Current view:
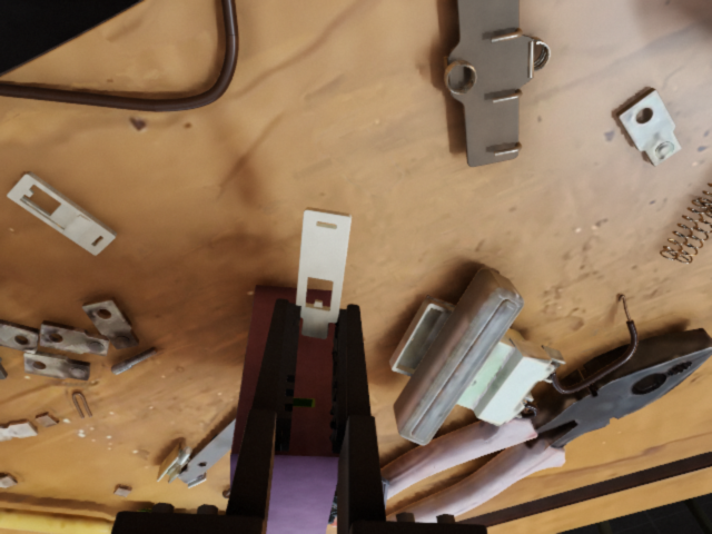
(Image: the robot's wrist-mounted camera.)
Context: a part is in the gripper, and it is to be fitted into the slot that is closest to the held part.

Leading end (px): (314, 335)
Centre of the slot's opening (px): (291, 402)
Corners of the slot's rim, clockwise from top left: (270, 397), (312, 399), (312, 406), (270, 405)
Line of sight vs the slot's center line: 38.6°
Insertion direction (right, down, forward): [-0.15, 0.79, 0.59]
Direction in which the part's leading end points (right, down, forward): [-0.13, 0.87, 0.47]
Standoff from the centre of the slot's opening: 23 mm
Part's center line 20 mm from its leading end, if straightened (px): (321, 282)
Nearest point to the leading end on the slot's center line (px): (297, 350)
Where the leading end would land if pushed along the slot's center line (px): (307, 386)
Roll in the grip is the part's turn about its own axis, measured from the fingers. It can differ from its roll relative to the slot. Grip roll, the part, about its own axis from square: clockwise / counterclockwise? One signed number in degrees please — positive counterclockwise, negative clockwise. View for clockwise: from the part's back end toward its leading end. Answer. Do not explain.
-9.3
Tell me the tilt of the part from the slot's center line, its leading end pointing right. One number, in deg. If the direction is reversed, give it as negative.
1.2
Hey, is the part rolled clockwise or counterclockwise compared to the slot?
Clockwise
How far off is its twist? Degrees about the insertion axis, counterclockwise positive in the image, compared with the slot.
-11.3
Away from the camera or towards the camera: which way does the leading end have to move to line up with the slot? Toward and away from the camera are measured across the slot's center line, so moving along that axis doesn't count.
Towards
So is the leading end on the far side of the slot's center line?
Yes
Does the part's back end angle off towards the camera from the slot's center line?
No
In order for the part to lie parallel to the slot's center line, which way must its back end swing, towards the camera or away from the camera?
Towards
